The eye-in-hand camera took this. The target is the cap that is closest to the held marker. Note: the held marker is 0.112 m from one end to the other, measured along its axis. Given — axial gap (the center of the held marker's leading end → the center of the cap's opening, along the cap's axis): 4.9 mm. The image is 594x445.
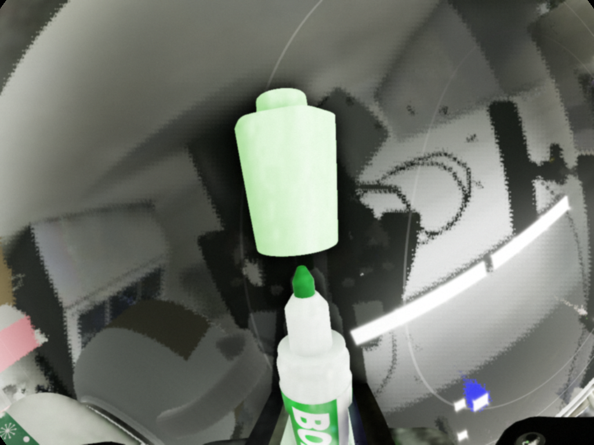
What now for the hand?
It's lined up and straight, so guide it straight in.
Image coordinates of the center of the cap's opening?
(297, 244)
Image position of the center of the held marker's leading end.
(301, 266)
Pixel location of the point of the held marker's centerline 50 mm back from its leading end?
(321, 422)
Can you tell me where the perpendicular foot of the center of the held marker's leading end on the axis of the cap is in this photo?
(300, 269)
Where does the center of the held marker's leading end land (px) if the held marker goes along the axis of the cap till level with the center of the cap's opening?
(298, 242)
